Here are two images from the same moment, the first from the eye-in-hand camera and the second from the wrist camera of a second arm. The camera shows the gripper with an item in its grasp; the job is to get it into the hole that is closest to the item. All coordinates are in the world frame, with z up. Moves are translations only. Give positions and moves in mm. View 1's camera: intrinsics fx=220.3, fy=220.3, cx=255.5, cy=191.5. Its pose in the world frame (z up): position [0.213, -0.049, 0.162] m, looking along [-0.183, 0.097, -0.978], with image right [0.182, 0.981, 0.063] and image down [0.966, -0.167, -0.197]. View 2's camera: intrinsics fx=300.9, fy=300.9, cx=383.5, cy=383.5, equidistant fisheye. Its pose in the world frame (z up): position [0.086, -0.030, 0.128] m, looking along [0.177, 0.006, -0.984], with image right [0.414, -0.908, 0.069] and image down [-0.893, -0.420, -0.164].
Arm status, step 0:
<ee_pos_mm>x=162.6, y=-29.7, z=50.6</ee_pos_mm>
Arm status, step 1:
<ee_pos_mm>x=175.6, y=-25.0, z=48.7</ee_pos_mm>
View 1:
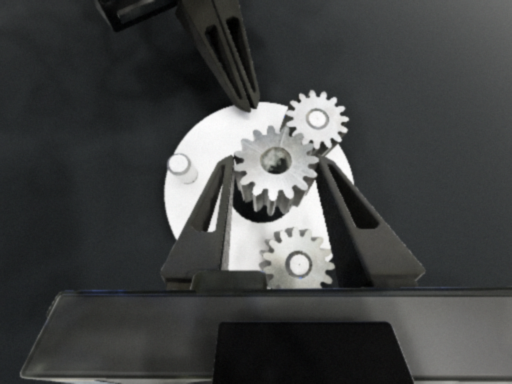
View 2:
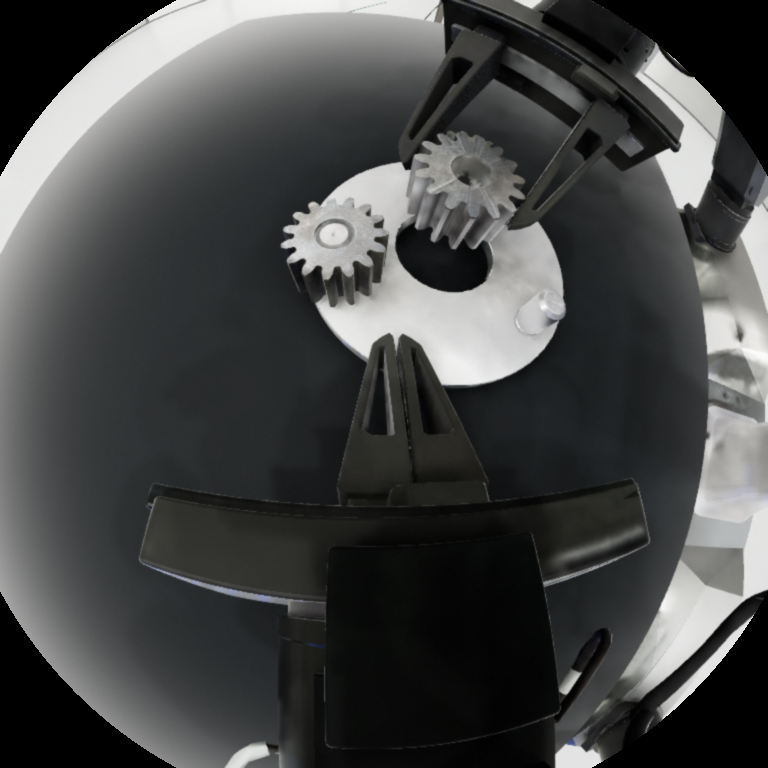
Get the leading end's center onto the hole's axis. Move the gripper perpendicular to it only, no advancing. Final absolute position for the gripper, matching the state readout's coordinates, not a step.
x=172.8, y=-28.7, z=48.7

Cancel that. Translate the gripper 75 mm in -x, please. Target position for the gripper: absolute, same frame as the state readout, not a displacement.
x=100.6, y=-25.0, z=48.7
